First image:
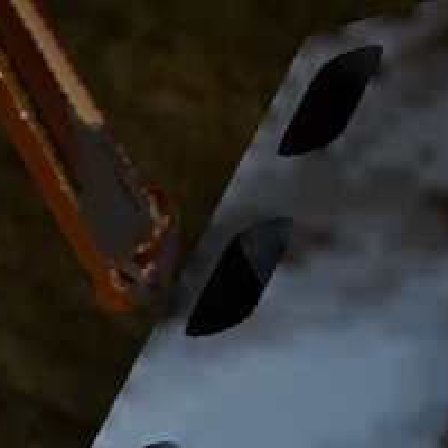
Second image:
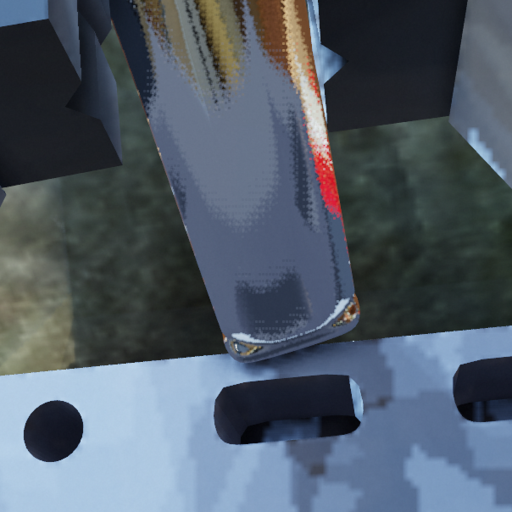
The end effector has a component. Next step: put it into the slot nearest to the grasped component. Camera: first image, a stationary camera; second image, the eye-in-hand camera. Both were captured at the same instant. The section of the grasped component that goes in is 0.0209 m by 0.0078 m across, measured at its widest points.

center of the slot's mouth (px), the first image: x=240, y=276
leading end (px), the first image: x=151, y=276
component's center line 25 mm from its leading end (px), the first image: x=47, y=96
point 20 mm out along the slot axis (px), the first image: x=158, y=132
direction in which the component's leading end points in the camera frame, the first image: [0.44, 0.78, 0.44]
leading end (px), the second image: x=293, y=328
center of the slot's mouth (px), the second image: x=287, y=408
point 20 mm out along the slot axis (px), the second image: x=273, y=374
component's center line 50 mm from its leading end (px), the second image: x=258, y=191
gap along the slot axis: 1.8 mm
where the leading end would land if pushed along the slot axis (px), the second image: x=294, y=331
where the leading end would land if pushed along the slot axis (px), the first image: x=158, y=289

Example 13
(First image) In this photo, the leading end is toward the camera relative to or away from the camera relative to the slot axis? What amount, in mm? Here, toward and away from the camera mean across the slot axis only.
away, 8.0 mm

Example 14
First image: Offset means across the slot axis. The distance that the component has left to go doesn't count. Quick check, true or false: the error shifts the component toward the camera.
False

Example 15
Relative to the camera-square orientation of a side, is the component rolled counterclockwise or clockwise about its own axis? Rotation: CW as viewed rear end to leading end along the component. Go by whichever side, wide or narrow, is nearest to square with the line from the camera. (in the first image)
clockwise

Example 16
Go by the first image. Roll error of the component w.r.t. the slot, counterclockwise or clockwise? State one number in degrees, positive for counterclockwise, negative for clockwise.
12

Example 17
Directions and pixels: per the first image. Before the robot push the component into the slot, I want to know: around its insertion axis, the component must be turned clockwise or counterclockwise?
Clockwise

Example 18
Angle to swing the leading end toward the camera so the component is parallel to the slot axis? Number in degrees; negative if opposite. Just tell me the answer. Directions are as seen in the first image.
-1
